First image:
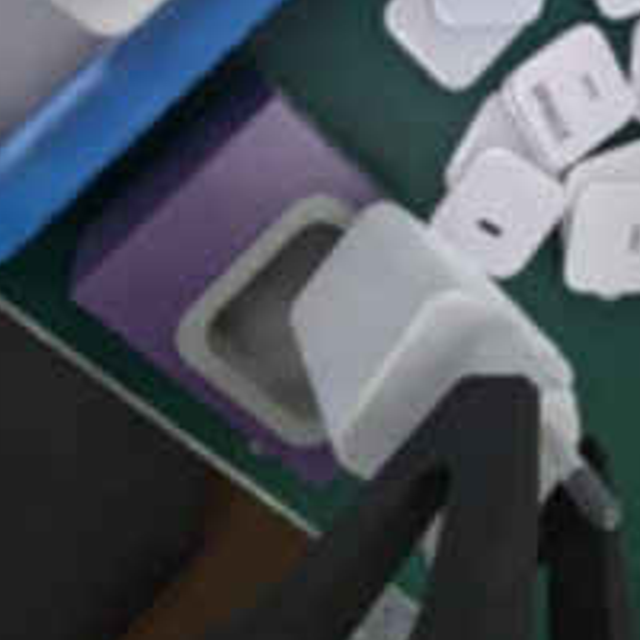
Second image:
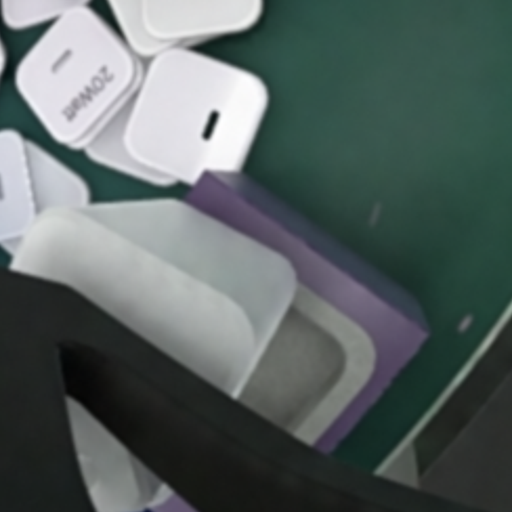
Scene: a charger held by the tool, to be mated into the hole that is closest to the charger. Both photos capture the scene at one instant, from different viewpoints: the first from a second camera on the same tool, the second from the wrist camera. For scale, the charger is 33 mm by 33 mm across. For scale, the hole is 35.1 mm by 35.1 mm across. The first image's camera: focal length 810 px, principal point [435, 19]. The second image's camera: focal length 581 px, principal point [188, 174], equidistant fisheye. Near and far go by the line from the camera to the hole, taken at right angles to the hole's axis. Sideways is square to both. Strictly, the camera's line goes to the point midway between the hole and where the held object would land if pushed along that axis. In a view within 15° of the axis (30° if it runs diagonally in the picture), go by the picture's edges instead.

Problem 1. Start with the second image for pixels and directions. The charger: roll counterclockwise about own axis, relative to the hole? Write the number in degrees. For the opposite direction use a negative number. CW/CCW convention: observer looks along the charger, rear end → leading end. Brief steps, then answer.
Across its leading end, its midline runs from [123, 261] to [267, 343]
Matched to the hole, that would run from [128, 251] to [261, 353]
So it's rolled about 8° counterclockwise
Answer: +8

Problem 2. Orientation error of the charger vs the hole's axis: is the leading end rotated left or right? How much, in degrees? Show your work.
Leading end at [193, 302]
20 mm back along its center line: [158, 325]
If it were straight, that would be at [157, 326]
The difference has a component of 0.2 px right
At about 5.82 px/mm, that's 0.2 / 5.82 = 0.0 mm
Its rear end leans asin(0.0 / 20) = 0° that way
Answer: 0°

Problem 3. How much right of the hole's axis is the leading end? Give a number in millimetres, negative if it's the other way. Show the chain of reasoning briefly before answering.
Leading end at [193, 302], hole at [235, 369]
Gap along the axis ≈ 2.0 mm
Pushed straight in, it lands at [196, 300]
Its miss has a component of 39.2 px left
Scale that way ≈ 4.92 px/mm
Offset = 39.2 / 4.92 = 8.0 mm
Answer: -8.0

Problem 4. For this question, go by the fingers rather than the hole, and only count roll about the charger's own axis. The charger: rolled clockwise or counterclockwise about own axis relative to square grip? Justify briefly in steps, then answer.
Across its leading end, its midline runs from [123, 261] to [267, 343]
Square in the fingers, that would run from [128, 252] to [262, 352]
So it's rolled about 7° counterclockwise
Answer: Counterclockwise

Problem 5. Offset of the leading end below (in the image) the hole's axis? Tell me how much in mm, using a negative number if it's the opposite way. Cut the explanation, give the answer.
-13.8
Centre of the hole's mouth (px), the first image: [314, 322]
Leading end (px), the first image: [387, 294]
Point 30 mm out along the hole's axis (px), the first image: [346, 402]
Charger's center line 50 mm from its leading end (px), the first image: [474, 435]
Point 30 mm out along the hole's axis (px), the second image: [190, 428]
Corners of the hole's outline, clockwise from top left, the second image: [214, 247], [360, 355], [252, 478], [121, 377]
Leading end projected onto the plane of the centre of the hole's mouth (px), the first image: [384, 290]
